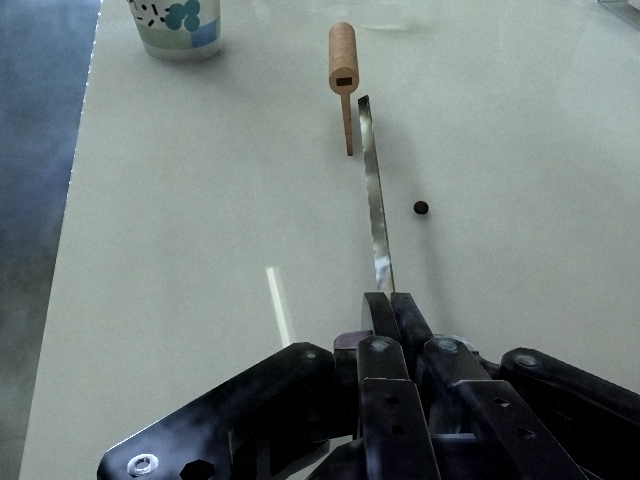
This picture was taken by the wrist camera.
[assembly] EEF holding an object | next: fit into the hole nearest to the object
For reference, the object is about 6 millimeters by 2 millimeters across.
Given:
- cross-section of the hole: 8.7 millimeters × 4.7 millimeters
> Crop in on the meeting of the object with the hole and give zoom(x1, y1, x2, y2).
zoom(320, 60, 420, 160)
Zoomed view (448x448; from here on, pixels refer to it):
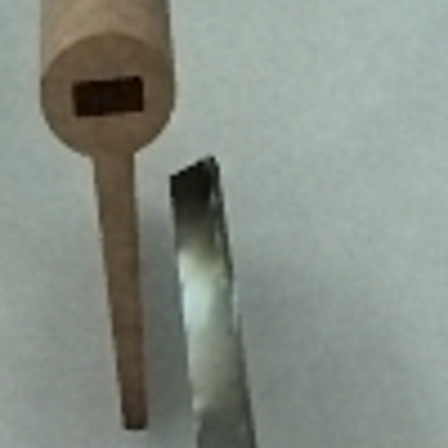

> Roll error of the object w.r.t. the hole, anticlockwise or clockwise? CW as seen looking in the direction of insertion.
anticlockwise

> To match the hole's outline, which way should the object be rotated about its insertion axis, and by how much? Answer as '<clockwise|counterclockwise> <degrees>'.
clockwise 26

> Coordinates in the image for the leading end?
[193, 171]

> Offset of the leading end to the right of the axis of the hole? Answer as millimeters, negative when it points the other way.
+9.7

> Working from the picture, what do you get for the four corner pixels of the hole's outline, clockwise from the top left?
[70, 83], [142, 75], [145, 111], [74, 118]

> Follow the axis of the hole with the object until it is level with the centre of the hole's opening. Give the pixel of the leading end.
[190, 141]

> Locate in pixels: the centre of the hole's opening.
[108, 97]

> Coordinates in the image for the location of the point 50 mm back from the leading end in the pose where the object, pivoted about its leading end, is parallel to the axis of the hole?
[218, 415]

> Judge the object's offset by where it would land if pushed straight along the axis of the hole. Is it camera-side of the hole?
No.

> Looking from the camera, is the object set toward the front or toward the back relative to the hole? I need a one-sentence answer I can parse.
It is set toward the back.

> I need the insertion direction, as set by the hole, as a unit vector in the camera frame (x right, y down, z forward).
[0.01, -0.72, 0.69]

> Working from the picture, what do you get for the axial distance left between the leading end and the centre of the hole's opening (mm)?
7.3 mm

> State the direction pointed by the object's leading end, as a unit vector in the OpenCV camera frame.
[0.00, -0.72, 0.69]
